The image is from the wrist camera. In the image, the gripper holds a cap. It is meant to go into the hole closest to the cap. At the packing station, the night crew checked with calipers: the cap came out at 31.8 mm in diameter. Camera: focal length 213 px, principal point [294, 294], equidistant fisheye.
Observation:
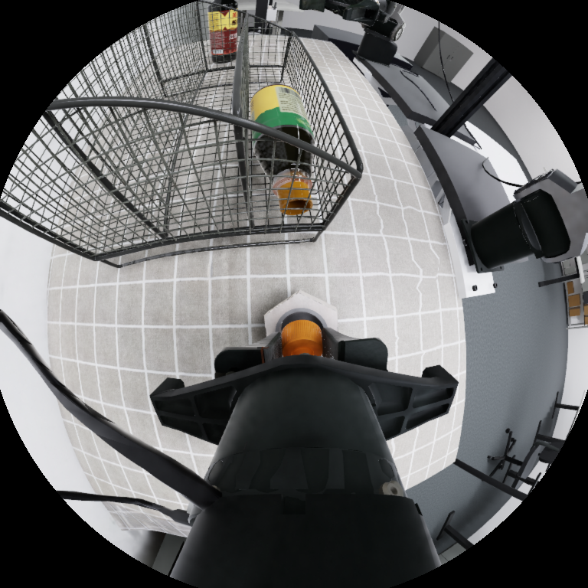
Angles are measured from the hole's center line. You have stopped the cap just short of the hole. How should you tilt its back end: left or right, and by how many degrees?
Left, 12°
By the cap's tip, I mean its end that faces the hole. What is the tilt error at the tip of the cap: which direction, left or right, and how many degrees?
Left, 12°
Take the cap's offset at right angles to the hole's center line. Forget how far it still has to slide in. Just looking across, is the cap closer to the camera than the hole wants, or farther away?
closer
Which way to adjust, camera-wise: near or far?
Far.
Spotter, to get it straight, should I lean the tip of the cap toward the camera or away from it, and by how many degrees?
Away from the camera, 21°
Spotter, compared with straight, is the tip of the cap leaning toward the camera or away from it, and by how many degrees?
Toward the camera, 21°
